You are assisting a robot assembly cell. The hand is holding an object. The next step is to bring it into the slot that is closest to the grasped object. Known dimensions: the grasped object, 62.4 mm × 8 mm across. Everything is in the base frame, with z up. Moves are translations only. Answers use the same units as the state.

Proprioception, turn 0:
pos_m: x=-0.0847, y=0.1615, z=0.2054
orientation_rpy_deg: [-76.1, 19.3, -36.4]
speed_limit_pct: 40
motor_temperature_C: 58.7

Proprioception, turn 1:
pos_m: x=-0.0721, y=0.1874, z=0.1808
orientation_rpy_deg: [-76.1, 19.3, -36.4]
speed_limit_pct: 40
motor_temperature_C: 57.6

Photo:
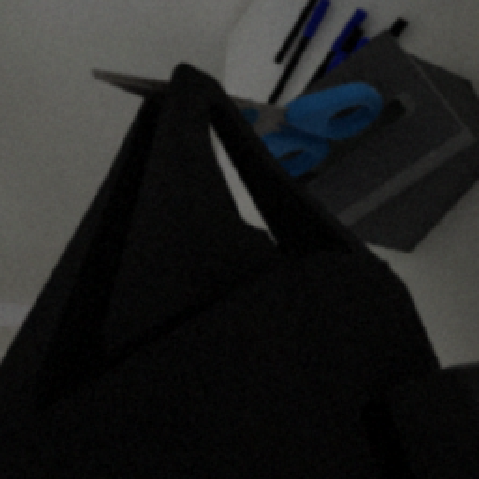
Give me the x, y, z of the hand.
x=-0.0721, y=0.1874, z=0.1808
